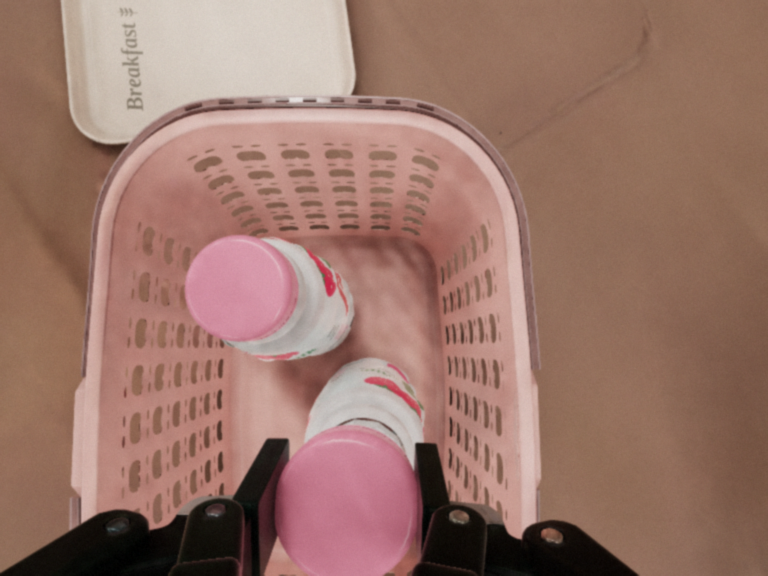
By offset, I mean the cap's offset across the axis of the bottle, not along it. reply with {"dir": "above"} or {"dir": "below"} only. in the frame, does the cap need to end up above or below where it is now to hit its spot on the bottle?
{"dir": "below"}
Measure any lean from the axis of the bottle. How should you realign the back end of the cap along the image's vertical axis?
Tilt it down
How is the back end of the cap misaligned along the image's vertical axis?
Tilted up
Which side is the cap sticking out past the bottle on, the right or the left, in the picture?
left
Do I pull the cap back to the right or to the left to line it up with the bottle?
right
